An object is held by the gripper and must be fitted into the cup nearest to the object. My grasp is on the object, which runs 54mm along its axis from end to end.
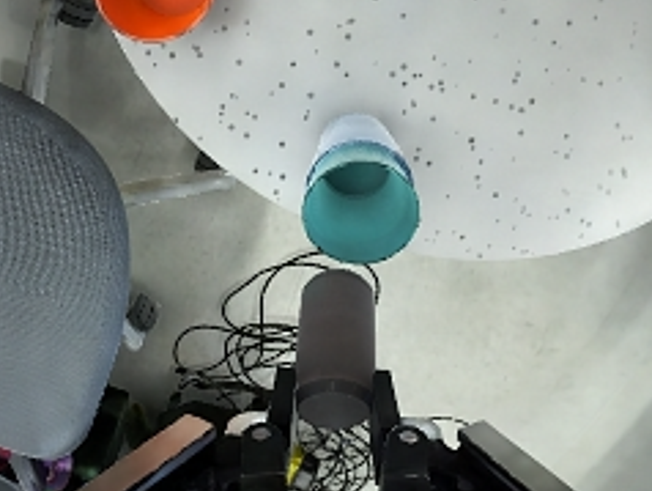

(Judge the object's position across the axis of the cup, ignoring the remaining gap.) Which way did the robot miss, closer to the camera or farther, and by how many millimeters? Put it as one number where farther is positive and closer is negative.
+18 mm
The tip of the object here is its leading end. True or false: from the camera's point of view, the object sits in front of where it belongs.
False
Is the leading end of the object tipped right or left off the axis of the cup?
right
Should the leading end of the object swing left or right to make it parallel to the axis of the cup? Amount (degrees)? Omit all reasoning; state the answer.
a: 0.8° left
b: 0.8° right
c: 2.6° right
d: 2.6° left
d
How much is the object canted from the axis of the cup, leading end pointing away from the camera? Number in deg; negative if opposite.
-12.9
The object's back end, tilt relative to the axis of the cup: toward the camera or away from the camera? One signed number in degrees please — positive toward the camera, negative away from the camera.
-12.9
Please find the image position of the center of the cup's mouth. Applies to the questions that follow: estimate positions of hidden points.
x=361, y=215
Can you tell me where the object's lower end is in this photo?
x=338, y=290
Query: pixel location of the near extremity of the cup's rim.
x=358, y=162
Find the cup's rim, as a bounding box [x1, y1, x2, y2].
[304, 163, 416, 262]
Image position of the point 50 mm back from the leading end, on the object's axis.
x=333, y=402
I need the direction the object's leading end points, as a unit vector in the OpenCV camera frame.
[0.05, -0.78, 0.63]
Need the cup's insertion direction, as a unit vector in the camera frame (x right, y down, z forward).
[0.02, -0.62, 0.79]
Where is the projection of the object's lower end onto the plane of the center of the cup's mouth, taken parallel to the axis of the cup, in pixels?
x=337, y=255
